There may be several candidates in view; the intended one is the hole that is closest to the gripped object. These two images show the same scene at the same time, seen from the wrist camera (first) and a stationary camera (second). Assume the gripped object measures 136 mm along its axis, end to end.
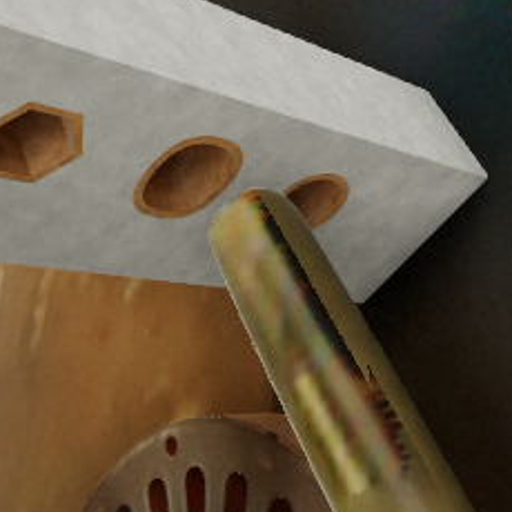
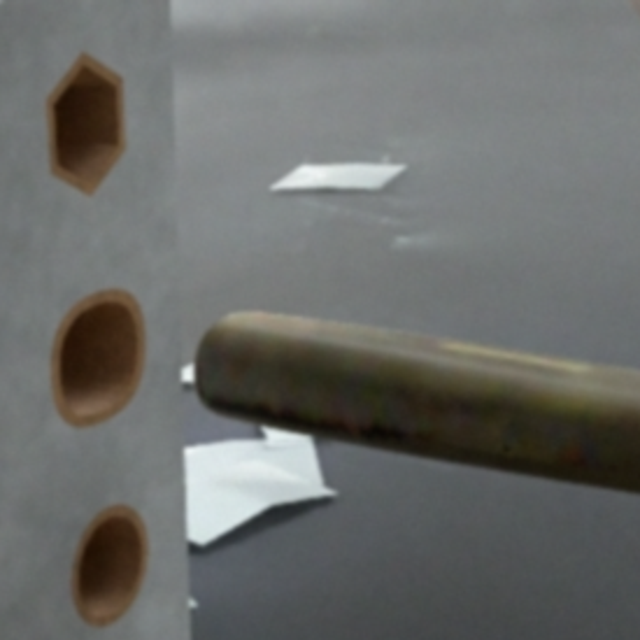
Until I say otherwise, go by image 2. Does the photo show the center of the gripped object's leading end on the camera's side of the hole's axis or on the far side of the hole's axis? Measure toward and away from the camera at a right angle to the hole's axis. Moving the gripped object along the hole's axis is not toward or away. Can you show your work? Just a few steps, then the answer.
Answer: Image 2: leading end at (214, 360), hole at (99, 358)
Image 1: leading end at (243, 209), hole at (188, 178)
Let g be the gap along the axis, d the offset away from image 2's camera, and s the offset downward in image 2
s ≈ -1.6 mm
In image 2 it looks 12.4 mm out along the axis: 0.8 g + 0.6 d = 12.4
In image 1 it looks 4.9 mm across the axis (right is positive): 0.95 d + 0.31 s = 4.9
Solving: g = 11.2 mm, d = 5.7 mm
=> far side
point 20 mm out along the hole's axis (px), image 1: (239, 287)
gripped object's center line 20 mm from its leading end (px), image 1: (306, 328)
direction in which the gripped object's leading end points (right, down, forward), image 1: [-0.46, -0.69, 0.56]
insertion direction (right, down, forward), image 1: [-0.45, -0.69, 0.57]
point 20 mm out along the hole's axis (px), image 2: (251, 382)
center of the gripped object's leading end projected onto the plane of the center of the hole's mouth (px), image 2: (132, 348)
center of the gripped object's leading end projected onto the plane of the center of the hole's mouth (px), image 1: (215, 151)
